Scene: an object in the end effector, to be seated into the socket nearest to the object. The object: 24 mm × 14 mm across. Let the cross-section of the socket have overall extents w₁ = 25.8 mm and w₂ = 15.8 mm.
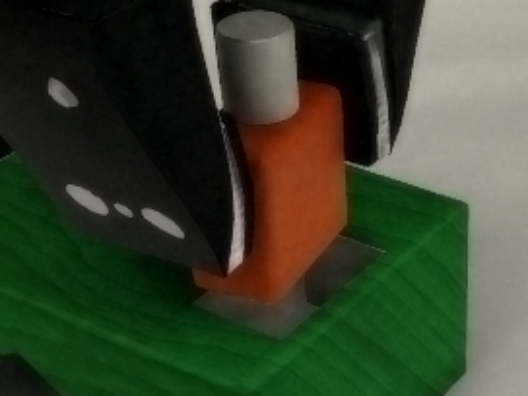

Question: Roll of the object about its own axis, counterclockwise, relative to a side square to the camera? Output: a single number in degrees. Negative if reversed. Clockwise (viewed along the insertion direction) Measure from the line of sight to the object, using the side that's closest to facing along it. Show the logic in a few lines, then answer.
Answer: Across its bottom, its midline runs from [233, 250] to [314, 269]
Square to the camera, that would run from [227, 263] to [319, 256]
So it's rolled about 30° clockwise
Final answer: -30

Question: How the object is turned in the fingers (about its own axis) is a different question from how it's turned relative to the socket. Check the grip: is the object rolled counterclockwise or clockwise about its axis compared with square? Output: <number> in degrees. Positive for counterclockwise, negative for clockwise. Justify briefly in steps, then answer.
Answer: Across its bottom, its midline runs from [233, 250] to [314, 269]
Square in the fingers, that would run from [237, 247] to [310, 273]
So it's rolled about 10° counterclockwise
Final answer: 10

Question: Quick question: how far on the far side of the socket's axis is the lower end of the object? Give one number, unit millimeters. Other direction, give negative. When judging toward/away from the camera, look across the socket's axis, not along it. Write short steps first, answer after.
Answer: Bottom at [273, 260], socket at [291, 272]
Gap along the axis ≈ 4.1 mm
Pushed straight in, it lands at [275, 283]
Its miss has a component of 9.8 px toward the camera
Scale that way ≈ 3.88 px/mm
Offset = 9.8 / 3.88 = 2.5 mm
Final answer: -2.5

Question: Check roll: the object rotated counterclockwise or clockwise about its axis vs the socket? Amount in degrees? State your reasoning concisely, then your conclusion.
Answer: Across its bottom, its midline runs from [233, 250] to [314, 269]
Matched to the socket, that would run from [237, 247] to [310, 273]
So it's rolled about 10° counterclockwise
Final answer: 10° counterclockwise

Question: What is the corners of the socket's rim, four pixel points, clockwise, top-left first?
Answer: [187, 299], [300, 216], [389, 246], [281, 337]

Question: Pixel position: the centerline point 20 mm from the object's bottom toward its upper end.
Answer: [263, 135]

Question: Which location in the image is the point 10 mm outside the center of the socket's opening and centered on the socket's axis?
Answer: [287, 214]

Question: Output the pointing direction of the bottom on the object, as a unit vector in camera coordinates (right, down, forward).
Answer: [0.00, 0.84, 0.55]

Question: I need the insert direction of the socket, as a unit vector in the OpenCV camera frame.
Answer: [-0.01, 0.83, 0.55]

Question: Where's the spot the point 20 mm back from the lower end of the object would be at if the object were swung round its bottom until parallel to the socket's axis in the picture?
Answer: [263, 136]

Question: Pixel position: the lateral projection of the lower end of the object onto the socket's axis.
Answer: [289, 249]
